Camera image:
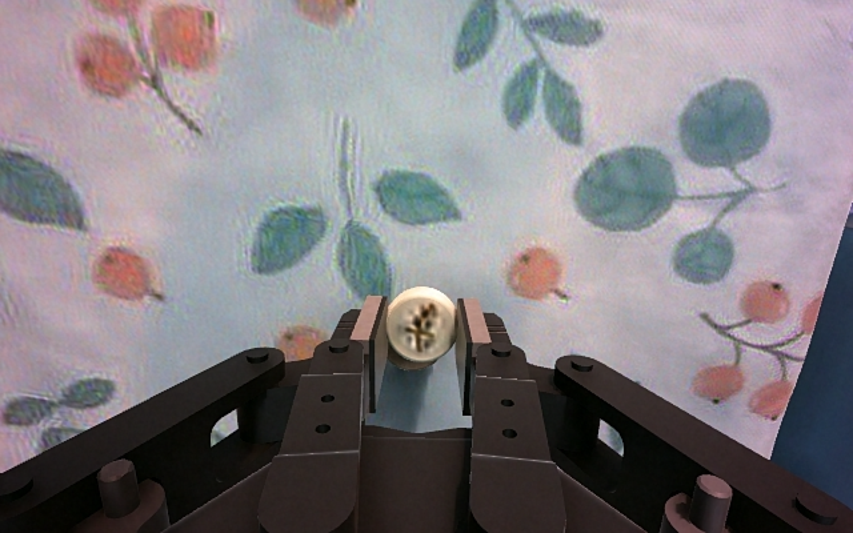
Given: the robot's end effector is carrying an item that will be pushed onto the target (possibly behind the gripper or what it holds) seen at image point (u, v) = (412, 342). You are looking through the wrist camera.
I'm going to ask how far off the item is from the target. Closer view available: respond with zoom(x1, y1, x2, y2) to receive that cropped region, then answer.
zoom(330, 240, 530, 440)
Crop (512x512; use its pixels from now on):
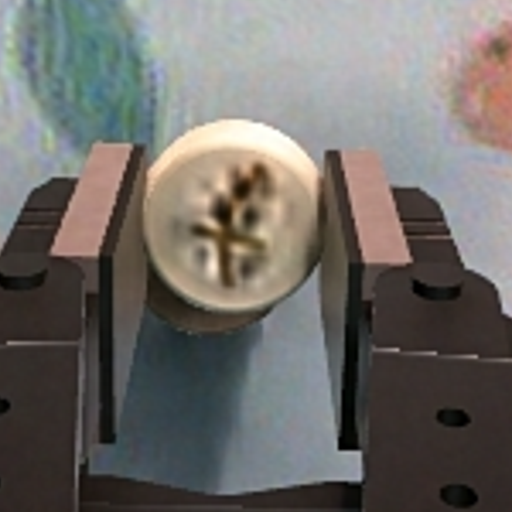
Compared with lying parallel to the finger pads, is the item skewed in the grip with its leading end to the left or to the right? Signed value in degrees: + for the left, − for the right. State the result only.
-1
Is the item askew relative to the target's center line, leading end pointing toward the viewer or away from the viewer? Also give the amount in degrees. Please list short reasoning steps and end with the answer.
Leading end at (235, 204)
10 mm back along its center line: (233, 228)
If it were straight, that would be at (232, 234)
The difference has a component of 5.4 px toward the viewer
At about 7.26 px/mm, that's 5.4 / 7.26 = 0.7 mm
Its rear end leans asin(0.7 / 10) = 4° that way, so its leading end points away from the viewer
Answer: away, 4 degrees
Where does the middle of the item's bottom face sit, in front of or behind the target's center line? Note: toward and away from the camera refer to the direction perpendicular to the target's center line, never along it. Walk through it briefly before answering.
Leading end at (235, 204), target at (208, 262)
Gap along the axis ≈ 3.2 mm
Pushed straight on, it lands at (236, 195)
Its miss has a component of 70.2 px toward the viewer
Scale that way ≈ 6.64 px/mm
Offset = 70.2 / 6.64 = 10.6 mm
Answer: in front
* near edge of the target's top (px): (218, 183)
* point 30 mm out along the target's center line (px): (192, 372)
